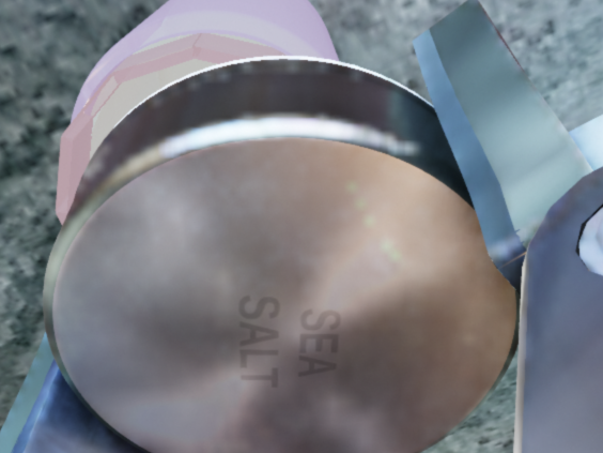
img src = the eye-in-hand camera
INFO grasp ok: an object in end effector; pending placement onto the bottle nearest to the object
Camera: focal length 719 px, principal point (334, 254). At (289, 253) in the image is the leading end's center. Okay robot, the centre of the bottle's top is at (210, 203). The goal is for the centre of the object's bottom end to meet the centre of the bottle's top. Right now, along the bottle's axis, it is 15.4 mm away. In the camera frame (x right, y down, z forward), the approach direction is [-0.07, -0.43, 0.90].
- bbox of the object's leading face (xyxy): [77, 53, 494, 396]
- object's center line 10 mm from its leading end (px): (289, 315)
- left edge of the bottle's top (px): (53, 185)
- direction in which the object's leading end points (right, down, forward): [-0.05, -0.59, 0.80]
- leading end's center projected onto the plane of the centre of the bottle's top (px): (287, 201)
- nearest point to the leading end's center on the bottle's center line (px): (197, 256)

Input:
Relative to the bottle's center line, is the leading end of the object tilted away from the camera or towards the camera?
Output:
towards

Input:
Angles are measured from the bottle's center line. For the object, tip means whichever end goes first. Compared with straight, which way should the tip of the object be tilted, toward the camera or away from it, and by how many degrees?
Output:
Away from the camera, 11°
